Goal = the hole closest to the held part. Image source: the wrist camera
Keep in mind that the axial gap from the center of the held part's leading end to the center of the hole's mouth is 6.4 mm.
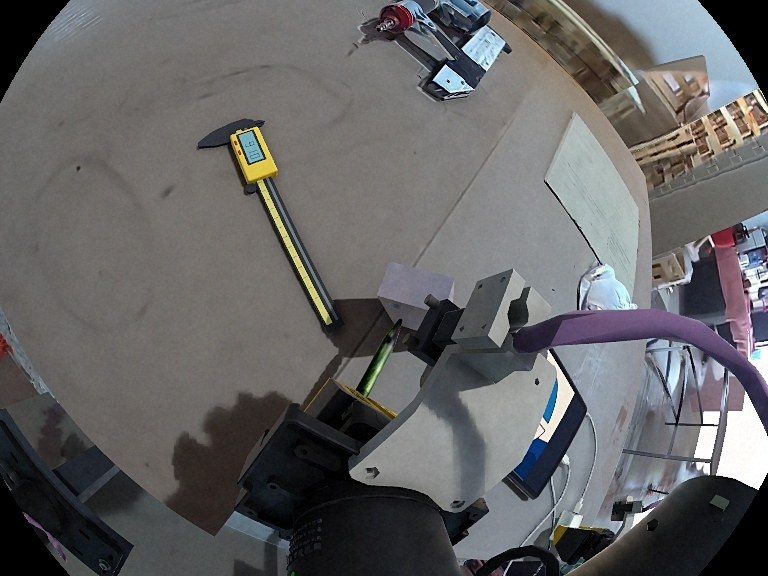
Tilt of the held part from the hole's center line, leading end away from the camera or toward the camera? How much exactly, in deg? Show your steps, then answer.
If it were straight, the held part would be seen about 77° from end-on
It's seen about 68° from end-on
Its rear end leans 77 - 68 = 9° toward the camera, so its leading end points away from the camera
Answer: 9 degrees away

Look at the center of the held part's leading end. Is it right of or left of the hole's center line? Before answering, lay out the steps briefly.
Leading end at [401, 318], hole at [395, 306]
Gap along the axis ≈ 6.4 mm
Pushed straight in, it lands at [404, 310]
Its miss has a component of 9.8 px right
Scale that way ≈ 1.37 px/mm
Offset = 9.8 / 1.37 = 7.2 mm
Answer: right

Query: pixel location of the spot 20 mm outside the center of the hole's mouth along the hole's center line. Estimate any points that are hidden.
[386, 331]

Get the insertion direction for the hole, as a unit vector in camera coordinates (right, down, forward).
[0.35, -0.89, 0.30]

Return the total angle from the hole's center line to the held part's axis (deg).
12
